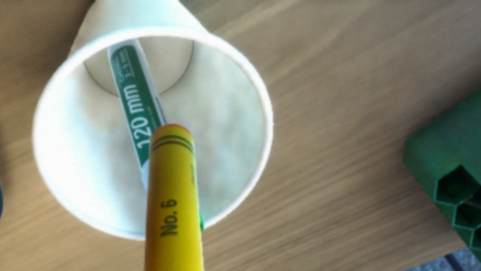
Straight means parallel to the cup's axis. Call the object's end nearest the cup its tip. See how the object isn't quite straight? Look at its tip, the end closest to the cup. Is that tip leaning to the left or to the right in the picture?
Right
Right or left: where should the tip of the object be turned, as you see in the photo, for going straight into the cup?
left
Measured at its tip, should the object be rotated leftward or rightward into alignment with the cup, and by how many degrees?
Leftward, 5°
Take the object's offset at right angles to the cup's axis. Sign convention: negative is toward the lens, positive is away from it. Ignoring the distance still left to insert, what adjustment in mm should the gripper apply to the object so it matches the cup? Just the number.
2.5
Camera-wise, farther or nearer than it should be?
Nearer
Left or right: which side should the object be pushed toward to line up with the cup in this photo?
left
